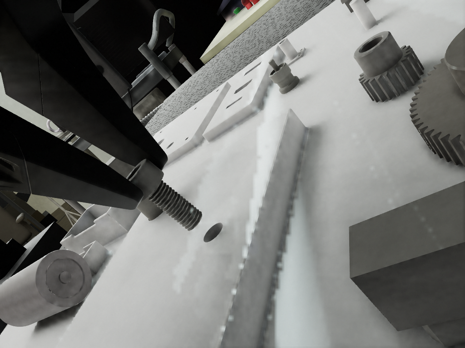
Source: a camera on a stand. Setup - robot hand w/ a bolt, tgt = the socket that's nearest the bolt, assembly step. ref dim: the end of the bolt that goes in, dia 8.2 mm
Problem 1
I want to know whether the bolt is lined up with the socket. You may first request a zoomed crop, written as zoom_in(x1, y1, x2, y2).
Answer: zoom_in(130, 150, 250, 270)
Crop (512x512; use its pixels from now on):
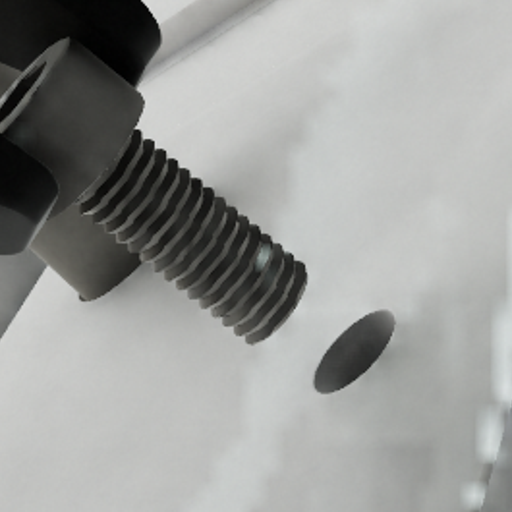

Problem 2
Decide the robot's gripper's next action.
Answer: Swing the bolt's back end 5.2° toward the top of the picture, pivoting on its leading end. Shift the bolt 1.7 mm toward the top of the picture and 1.4 mm toward the viewer. Then slide it straight in.

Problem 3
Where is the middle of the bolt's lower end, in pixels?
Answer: (278, 306)

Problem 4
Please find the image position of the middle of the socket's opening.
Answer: (353, 350)

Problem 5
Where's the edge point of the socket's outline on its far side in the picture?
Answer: (338, 336)

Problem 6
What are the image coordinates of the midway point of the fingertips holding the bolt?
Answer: (99, 139)

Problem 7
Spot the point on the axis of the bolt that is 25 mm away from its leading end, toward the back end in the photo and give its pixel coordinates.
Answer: (48, 122)

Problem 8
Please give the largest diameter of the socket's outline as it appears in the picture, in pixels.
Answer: 105 px

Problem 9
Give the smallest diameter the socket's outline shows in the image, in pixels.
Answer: 42 px

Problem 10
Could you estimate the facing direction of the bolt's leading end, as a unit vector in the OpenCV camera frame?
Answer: [0.71, 0.63, 0.33]

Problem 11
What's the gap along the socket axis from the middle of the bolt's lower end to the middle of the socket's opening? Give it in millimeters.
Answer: 7.2 mm

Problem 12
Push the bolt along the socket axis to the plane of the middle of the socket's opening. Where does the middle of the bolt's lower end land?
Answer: (334, 360)

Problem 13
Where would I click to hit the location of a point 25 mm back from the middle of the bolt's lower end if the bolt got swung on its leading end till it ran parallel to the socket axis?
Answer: (68, 101)
